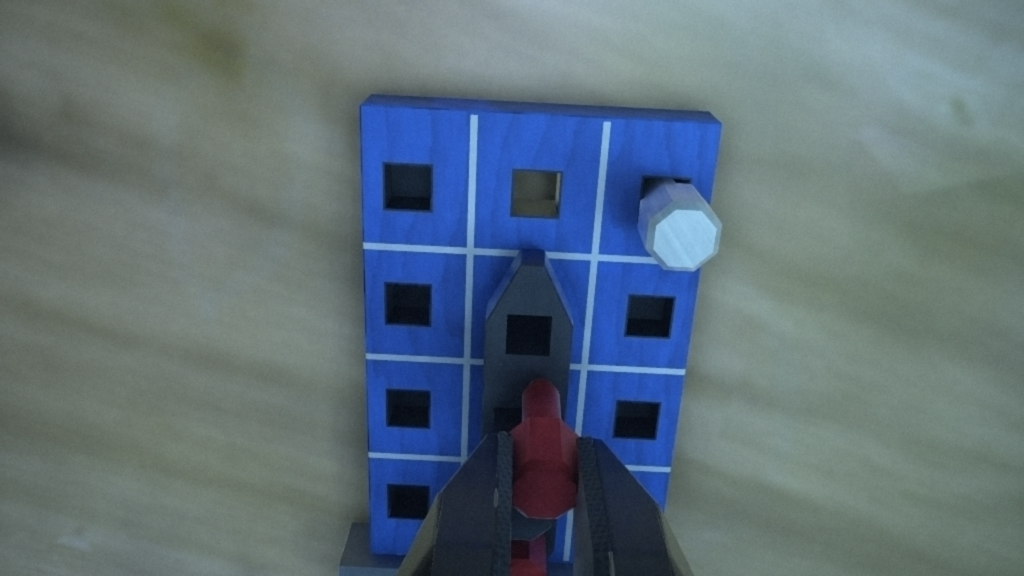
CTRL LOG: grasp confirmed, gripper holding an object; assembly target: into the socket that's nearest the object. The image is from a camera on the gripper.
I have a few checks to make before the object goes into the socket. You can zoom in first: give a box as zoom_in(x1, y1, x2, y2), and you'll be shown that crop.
zoom_in(430, 270, 670, 510)
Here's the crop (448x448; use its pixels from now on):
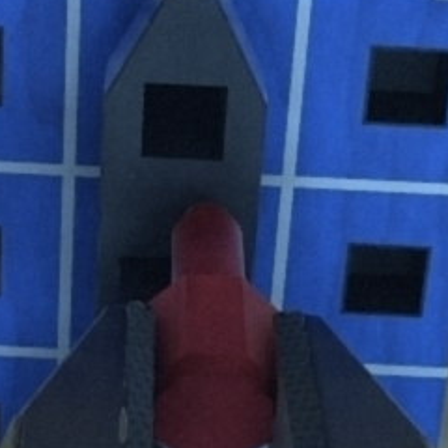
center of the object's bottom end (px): (206, 219)
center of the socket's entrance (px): (184, 122)
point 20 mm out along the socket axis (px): (184, 235)
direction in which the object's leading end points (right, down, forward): [0.01, -0.46, 0.89]
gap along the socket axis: 2 mm
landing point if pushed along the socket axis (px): (205, 211)
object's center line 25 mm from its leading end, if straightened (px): (211, 381)
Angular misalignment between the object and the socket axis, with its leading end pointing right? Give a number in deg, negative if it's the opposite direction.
0
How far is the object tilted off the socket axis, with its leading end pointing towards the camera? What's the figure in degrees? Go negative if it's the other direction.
4
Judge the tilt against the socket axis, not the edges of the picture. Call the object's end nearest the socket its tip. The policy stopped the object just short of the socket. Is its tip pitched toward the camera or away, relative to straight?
Its tip is pitched toward the camera.
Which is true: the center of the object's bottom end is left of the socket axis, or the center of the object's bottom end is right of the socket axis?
right
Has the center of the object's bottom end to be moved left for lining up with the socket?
yes
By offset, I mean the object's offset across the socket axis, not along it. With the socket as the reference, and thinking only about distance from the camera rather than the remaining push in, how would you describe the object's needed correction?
Closer to the camera
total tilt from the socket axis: 4°
